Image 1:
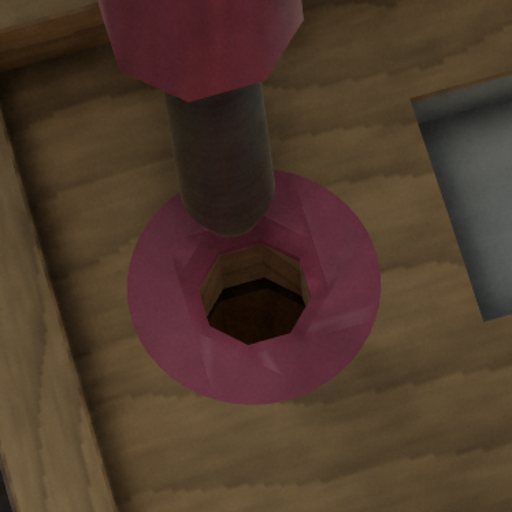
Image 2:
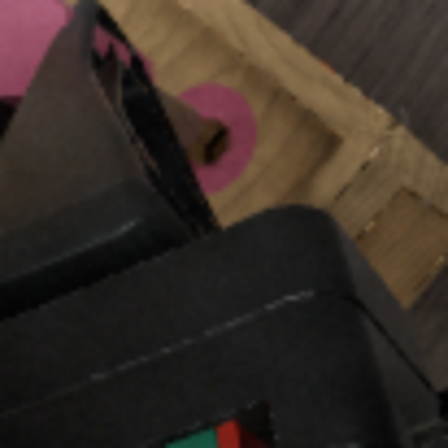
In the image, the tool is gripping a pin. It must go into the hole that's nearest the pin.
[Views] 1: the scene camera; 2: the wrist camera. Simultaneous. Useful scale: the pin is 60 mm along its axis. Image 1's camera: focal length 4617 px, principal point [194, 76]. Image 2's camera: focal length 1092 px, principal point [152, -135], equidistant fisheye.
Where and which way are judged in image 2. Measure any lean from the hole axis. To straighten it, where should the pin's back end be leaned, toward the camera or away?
It should be leaned away from the camera.
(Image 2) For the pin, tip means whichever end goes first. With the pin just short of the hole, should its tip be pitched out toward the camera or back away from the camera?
Out toward the camera
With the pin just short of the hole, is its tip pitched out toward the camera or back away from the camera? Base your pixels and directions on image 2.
Back away from the camera
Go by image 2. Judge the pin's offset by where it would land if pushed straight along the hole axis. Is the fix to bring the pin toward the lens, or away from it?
Away from the lens, 2.8 mm.
